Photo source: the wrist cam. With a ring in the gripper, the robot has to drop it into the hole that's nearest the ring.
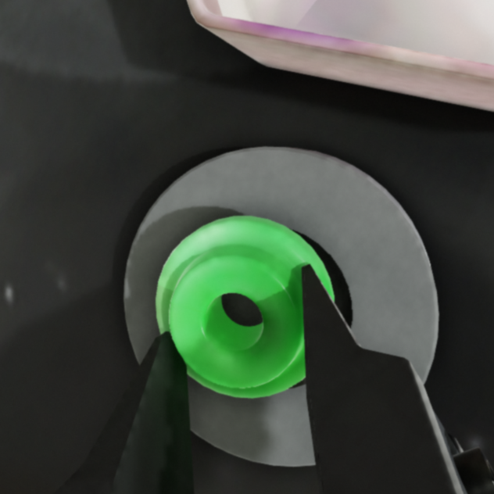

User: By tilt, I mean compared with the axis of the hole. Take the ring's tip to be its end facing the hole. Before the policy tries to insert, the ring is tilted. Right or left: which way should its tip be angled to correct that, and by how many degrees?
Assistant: Right, 4 degrees
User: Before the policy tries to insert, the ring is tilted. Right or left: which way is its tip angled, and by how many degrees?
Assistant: Left, 4 degrees
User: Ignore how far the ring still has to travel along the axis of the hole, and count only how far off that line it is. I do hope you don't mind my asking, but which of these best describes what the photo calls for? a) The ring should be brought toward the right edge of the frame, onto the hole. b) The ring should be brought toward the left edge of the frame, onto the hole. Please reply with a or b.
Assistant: a
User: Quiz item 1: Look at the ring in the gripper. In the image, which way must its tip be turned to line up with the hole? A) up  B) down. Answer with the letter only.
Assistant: B
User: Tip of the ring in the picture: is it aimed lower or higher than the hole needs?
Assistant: higher
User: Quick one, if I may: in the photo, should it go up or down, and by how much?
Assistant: Down, 4.7 mm
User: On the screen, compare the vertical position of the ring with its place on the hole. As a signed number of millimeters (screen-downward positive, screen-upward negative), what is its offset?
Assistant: -4.7 mm
